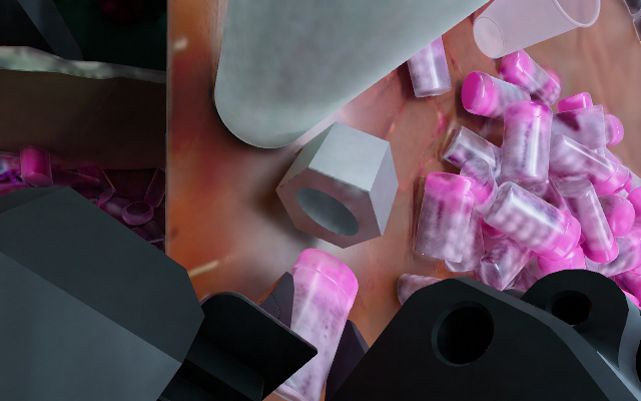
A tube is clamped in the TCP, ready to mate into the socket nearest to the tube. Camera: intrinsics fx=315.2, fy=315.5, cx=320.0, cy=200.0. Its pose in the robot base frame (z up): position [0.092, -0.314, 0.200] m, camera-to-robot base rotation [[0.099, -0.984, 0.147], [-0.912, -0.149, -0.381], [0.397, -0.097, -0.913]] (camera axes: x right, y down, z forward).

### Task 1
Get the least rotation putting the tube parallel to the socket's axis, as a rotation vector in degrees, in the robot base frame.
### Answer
[-1, -3, 2]
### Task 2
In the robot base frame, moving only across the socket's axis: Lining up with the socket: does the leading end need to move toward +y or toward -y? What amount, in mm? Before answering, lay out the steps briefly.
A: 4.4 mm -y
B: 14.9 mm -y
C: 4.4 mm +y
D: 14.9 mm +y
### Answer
Move to the right ≈ -13.4 mm, along [-0.32, -0.86, 0.39]
Move further from the camera ≈ -15.9 mm, along [-0.49, -0.21, -0.85]
y: -13.4 × -0.86 + -15.9 × -0.21 = 14.9 mm
Answer: D
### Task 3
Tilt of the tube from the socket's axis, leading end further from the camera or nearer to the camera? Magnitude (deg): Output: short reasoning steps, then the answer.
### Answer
If it were straight, the tube would be seen about 61° from end-on
It's seen about 58° from end-on
Its rear end leans 61 - 58 = 3° nearer to the camera, so its leading end points further from the camera
Answer: 3° further
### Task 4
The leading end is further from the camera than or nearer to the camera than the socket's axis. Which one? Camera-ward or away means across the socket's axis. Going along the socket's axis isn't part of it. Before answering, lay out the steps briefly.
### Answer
Leading end at (331, 265), socket at (327, 212)
Gap along the axis ≈ 19.3 mm
Pushed straight in, it lands at (343, 238)
Its miss has a component of 16.6 px further from the camera
Scale that way ≈ 1.04 px/mm
Offset = 16.6 / 1.04 = 16.0 mm
Answer: Further
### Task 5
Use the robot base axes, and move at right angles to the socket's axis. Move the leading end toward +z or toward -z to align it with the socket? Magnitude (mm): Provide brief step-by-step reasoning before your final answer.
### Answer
Move to the right ≈ -13.4 mm, along [-0.32, -0.86, 0.39]
Move further from the camera ≈ -15.9 mm, along [-0.49, -0.21, -0.85]
z: -13.4 × 0.39 + -15.9 × -0.85 = 8.3 mm
Answer: 8.3 mm +z
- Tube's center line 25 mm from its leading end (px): (314, 306)
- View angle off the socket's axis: 53°
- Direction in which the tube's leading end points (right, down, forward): [0.35, -0.65, 0.67]
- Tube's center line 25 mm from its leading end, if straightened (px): (314, 308)
